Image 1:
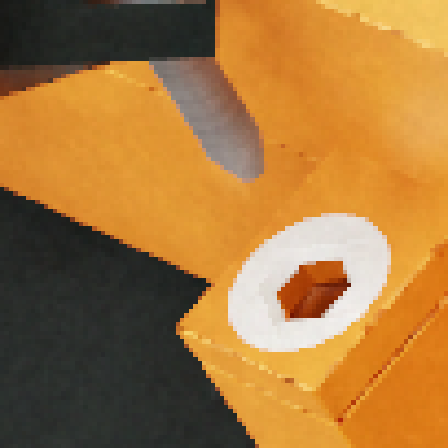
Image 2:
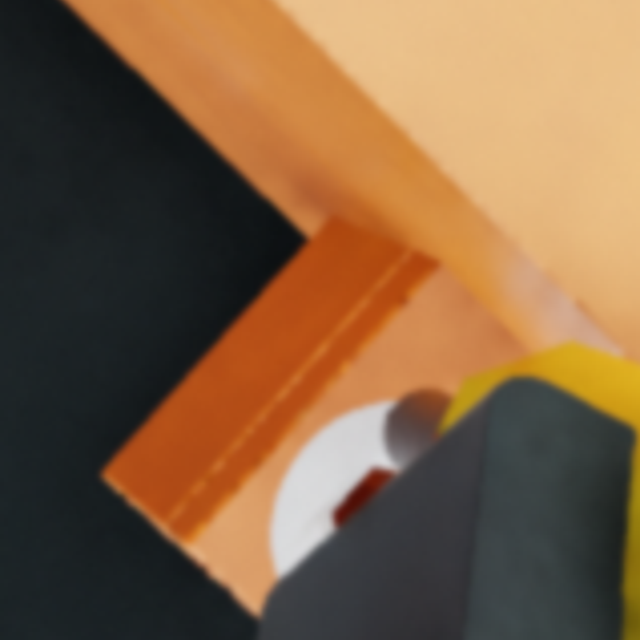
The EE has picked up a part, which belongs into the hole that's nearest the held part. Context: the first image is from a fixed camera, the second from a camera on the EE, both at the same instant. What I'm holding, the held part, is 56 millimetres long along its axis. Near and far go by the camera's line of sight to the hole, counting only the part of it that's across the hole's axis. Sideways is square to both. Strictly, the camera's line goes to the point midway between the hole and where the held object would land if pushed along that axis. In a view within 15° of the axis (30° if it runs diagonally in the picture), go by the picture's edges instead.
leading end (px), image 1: (253, 173)
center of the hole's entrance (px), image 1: (308, 282)
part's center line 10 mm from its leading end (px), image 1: (205, 96)
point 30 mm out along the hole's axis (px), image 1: (157, 59)
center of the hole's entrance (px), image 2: (393, 528)
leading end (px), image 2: (402, 422)
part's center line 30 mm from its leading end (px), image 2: (608, 518)
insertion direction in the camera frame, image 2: [-0.30, -0.21, 0.93]
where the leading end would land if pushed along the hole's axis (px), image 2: (363, 400)
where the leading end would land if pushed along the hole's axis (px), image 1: (287, 224)

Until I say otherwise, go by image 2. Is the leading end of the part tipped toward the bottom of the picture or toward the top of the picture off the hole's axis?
down

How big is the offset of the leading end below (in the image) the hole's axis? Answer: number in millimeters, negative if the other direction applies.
-7.7

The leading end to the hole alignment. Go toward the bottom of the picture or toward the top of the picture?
down
